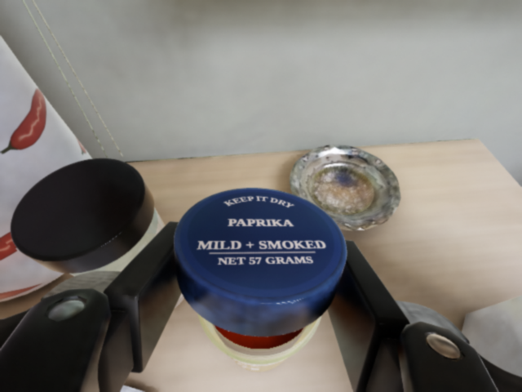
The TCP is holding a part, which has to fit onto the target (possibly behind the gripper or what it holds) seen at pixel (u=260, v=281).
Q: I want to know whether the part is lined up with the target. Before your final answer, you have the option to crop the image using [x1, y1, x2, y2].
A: [120, 90, 420, 390]
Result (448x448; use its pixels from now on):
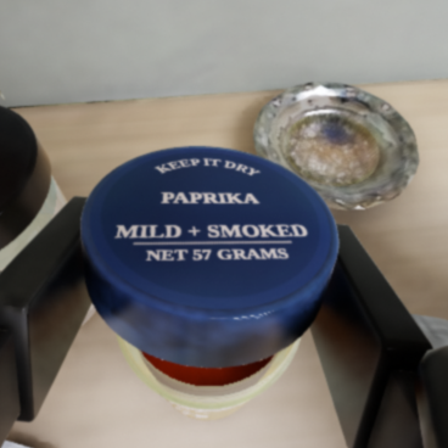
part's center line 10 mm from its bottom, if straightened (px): x=206, y=233
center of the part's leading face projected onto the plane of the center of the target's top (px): x=206, y=271
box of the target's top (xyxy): [111, 201, 305, 397]
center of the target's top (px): x=209, y=285
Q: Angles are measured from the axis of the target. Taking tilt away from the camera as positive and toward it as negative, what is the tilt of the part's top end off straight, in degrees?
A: +22.0°
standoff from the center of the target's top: 11.6 mm
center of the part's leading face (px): x=206, y=252
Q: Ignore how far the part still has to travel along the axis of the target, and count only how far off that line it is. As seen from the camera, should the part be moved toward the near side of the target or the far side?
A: near
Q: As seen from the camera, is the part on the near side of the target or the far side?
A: far
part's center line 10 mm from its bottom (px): x=210, y=217
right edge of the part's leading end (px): x=321, y=260
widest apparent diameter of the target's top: 200 px
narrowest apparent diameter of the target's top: 194 px
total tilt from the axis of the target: 22.4°
